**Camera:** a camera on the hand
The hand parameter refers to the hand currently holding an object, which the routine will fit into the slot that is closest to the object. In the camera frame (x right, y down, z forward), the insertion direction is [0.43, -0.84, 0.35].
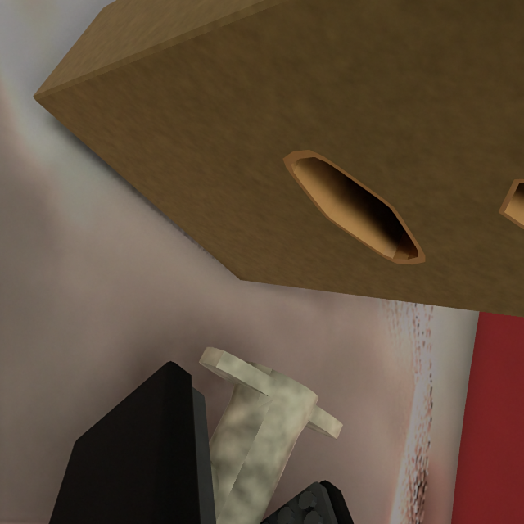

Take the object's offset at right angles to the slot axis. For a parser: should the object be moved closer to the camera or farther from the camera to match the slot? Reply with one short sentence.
It should be moved closer to the camera.

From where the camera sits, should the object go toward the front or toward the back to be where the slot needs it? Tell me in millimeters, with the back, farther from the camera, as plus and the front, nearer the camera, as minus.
-6.9 mm

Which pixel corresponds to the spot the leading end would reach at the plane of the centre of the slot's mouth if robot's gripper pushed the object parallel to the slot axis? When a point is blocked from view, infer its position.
(350, 227)

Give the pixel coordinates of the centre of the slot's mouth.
(357, 212)

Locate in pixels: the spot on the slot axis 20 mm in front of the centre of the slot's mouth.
(318, 299)

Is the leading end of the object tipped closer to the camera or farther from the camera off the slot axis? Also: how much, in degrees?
Closer, 1°

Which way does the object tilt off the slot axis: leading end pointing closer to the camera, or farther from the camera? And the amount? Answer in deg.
Closer, 1°

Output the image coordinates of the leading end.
(281, 380)

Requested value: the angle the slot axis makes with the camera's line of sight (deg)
61°

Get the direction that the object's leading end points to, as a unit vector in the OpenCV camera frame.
[0.44, -0.84, 0.32]
